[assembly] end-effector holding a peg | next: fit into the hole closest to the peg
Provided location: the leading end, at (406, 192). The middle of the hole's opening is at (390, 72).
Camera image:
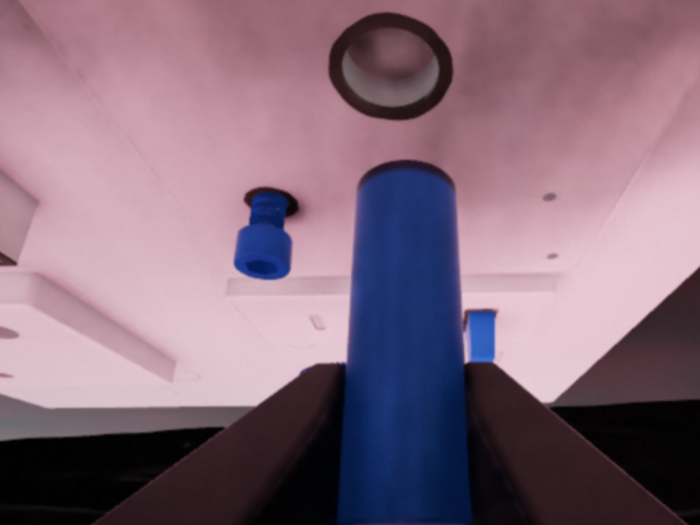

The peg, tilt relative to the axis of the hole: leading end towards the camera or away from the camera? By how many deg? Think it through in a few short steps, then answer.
Leading end at (406, 192)
30 mm back along its center line: (406, 370)
If it were straight, that would be at (406, 372)
The difference has a component of 2.4 px towards the camera
At about 2.1 px/mm, that's 2.4 / 2.1 = 1.1 mm
Its tail end leans asin(1.1 / 30) = 2° that way, so its leading end points away from the camera
Answer: away, 2°
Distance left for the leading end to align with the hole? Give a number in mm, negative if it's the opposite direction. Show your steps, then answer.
Leading end at (406, 192), hole at (390, 72)
Gap along the axis ≈ 24.5 mm
Pushed straight in, it lands at (406, 81)
Its miss has a component of 15.5 px right
Scale that way ≈ 5.59 px/mm
Offset = 15.5 / 5.59 = 2.8 mm
Answer: 2.8
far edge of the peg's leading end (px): (405, 222)
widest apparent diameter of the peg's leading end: 100 px
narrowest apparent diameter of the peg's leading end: 65 px
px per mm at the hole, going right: 5.7
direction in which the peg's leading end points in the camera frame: [-0.01, -0.91, 0.42]
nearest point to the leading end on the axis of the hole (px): (388, 185)
